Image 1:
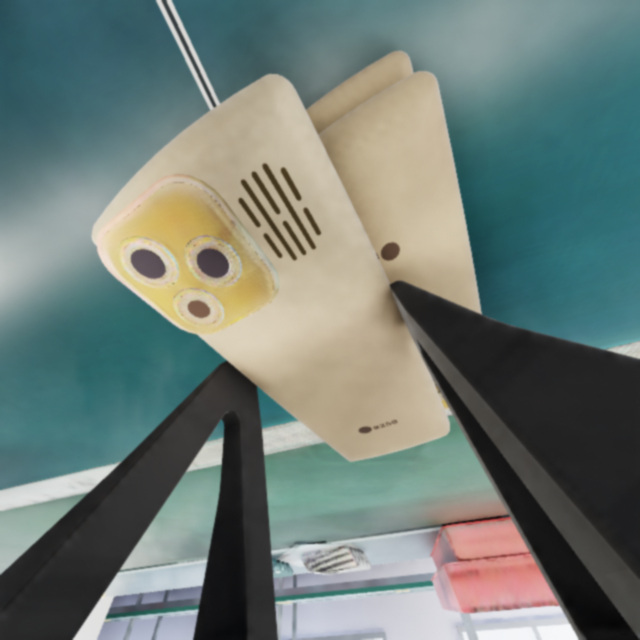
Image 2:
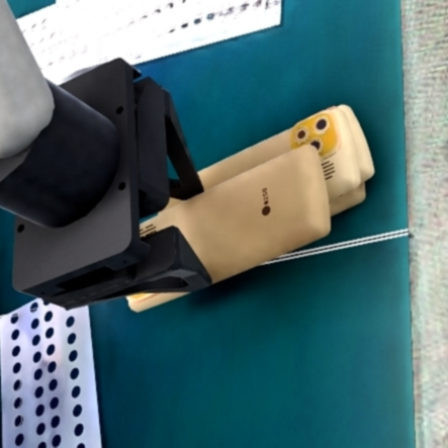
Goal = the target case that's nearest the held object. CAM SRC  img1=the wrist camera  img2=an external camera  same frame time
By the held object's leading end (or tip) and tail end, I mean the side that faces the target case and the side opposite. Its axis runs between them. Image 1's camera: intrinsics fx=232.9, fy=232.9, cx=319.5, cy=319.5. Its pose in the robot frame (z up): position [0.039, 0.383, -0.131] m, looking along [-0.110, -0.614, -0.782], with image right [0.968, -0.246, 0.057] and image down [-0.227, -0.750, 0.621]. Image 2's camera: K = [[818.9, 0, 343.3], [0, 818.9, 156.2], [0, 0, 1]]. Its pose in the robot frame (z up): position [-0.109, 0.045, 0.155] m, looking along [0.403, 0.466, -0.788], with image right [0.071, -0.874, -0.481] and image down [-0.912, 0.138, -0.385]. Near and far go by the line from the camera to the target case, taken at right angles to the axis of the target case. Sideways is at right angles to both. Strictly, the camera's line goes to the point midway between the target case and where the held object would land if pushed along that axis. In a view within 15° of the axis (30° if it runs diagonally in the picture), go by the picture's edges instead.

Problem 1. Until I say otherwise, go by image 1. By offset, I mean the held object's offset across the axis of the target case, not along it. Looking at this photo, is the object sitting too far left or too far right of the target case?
It's sitting too far left.
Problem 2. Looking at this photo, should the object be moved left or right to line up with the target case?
It should be moved right.
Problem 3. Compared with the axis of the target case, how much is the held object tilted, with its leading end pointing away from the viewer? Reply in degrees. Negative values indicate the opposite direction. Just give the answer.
+2
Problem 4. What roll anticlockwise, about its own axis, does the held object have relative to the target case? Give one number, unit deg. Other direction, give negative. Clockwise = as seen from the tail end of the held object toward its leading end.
-2
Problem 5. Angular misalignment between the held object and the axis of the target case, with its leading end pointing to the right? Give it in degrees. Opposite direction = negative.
+1
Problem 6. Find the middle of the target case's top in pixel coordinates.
(411, 334)
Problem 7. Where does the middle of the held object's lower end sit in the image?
(332, 358)
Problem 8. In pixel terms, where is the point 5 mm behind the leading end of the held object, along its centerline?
(333, 369)
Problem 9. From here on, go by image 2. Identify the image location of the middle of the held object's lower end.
(222, 232)
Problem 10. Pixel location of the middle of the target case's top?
(245, 185)
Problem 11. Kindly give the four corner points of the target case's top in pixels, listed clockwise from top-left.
(155, 193), (333, 104), (349, 175), (161, 262)
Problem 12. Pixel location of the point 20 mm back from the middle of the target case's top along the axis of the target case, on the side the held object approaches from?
(225, 172)
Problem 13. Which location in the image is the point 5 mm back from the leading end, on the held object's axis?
(217, 229)
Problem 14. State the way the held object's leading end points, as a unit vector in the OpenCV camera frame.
[0.51, 0.37, 0.78]
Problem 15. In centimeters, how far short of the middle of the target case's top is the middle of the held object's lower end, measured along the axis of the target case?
0.80 cm
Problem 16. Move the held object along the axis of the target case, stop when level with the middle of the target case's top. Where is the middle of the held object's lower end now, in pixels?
(231, 236)
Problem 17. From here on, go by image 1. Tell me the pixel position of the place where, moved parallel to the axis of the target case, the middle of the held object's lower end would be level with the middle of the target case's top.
(330, 342)
